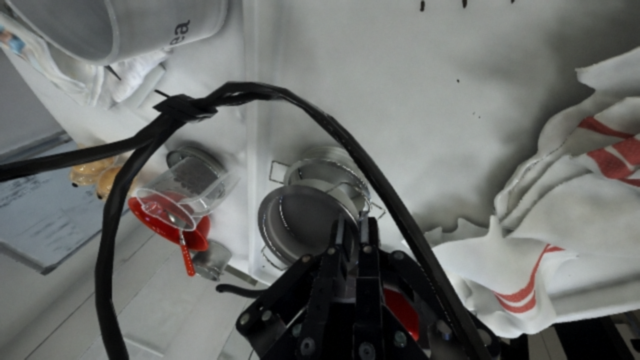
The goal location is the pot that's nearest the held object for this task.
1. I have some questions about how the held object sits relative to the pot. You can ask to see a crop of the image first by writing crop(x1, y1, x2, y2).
crop(210, 120, 380, 290)
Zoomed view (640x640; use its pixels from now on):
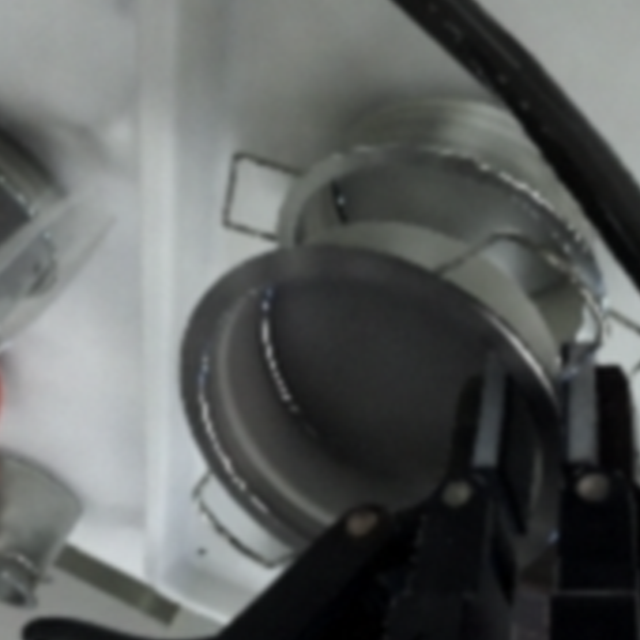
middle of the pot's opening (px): [431, 285]
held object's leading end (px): [404, 364]
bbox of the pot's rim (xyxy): [293, 167, 582, 379]
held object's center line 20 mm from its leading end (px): [377, 410]
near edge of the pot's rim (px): [472, 180]
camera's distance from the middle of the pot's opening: 23.0 cm
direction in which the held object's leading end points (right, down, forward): [0.32, -0.41, 0.86]
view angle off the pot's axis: 49.8°
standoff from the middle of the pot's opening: 29 mm
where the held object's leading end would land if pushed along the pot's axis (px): [434, 286]
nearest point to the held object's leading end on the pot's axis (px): [401, 362]
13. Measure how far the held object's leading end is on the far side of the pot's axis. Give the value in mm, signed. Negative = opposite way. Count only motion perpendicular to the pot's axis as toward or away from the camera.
0
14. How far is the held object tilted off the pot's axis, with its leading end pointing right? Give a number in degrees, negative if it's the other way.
6.0
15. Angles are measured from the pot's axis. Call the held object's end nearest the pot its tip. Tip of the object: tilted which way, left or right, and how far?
6.0° to the right
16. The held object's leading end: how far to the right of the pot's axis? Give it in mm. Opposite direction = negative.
1
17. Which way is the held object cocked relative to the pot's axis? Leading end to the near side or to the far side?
far side
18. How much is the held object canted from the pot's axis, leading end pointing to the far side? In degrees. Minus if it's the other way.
16.4
